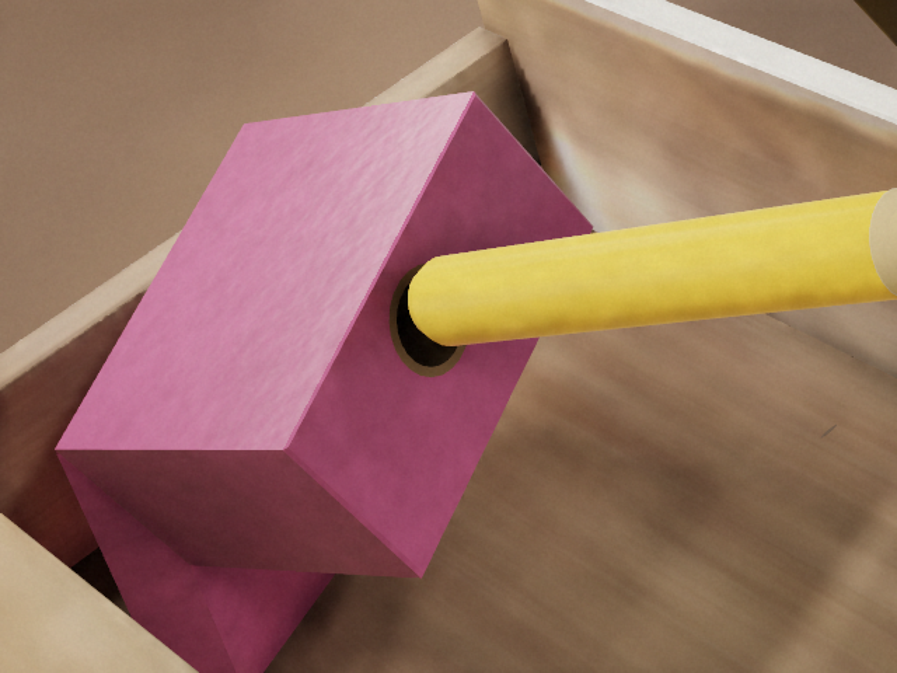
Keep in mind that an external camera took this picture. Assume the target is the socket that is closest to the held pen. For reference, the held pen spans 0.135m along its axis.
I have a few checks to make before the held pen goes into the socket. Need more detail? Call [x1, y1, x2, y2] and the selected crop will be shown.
[240, 100, 730, 590]
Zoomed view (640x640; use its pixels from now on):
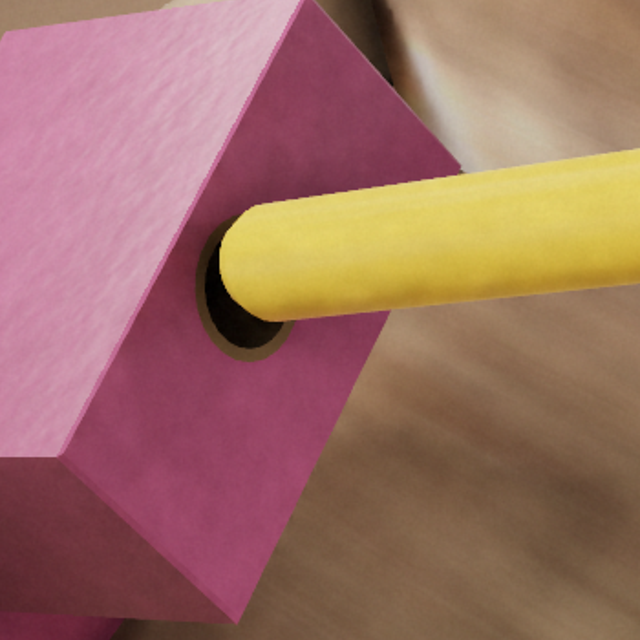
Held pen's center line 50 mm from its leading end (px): (549, 224)
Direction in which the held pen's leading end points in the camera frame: [-0.67, 0.08, 0.74]
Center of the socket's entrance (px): (249, 287)
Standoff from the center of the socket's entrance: 6.9 mm
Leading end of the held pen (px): (253, 263)
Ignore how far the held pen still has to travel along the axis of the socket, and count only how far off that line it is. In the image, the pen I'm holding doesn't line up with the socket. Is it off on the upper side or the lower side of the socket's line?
upper
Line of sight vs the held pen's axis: 42°
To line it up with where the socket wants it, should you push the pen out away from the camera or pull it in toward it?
Push out
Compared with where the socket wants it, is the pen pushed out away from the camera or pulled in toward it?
Pulled in
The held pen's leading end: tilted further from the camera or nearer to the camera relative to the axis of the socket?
Further
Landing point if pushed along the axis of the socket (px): (215, 266)
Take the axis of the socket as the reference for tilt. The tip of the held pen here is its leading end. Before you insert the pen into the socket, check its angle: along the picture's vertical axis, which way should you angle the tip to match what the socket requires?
Up
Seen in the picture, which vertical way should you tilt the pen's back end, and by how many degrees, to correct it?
Down, 3°
